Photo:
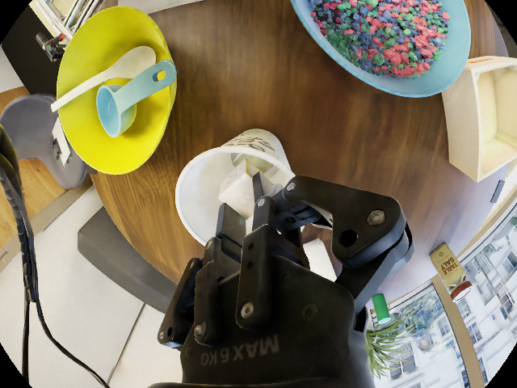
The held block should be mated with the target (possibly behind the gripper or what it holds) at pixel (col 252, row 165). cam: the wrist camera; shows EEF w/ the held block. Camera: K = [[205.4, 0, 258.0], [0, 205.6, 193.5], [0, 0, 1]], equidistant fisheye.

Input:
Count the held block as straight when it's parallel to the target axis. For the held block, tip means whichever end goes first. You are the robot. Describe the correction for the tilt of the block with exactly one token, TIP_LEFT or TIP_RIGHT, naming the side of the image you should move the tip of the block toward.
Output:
TIP_RIGHT
